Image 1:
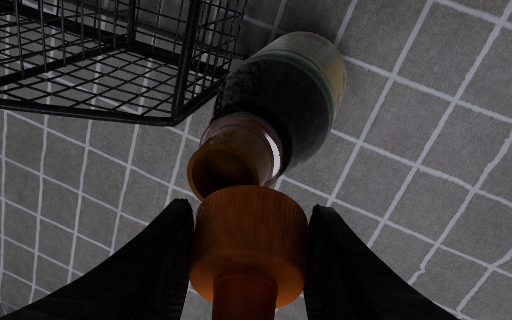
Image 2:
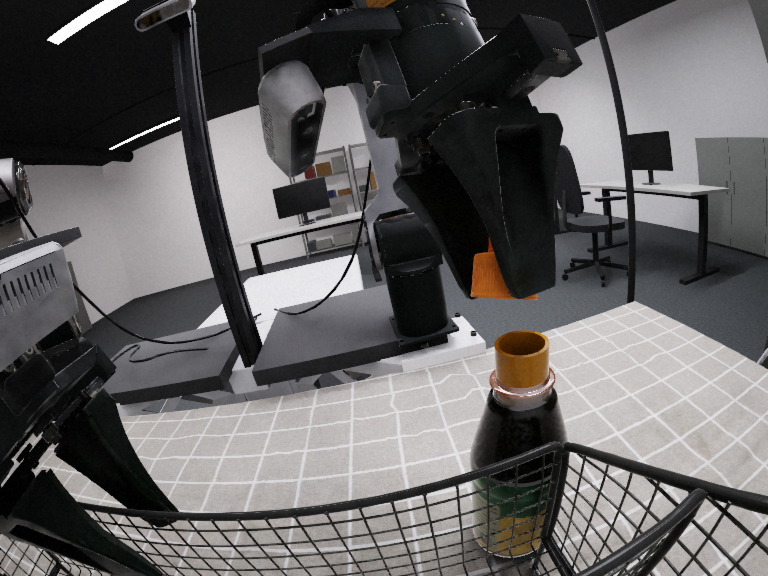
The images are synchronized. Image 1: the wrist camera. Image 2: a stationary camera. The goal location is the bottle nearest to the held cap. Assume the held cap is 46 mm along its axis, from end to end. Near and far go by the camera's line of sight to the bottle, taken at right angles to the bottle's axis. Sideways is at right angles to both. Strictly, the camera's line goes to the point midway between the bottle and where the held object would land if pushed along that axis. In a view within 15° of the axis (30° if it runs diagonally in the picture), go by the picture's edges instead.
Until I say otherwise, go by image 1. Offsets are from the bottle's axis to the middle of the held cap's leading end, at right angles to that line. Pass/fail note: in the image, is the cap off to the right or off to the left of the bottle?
Off to the right
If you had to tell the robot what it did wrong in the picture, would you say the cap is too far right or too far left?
I'd say it's too far right.
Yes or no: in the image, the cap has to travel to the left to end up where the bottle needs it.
Yes
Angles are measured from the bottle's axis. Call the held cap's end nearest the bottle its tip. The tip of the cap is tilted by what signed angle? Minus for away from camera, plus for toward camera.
+10.8°
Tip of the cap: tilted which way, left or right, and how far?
18.3° to the left
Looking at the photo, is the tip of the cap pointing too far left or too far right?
It's pointing too far left.
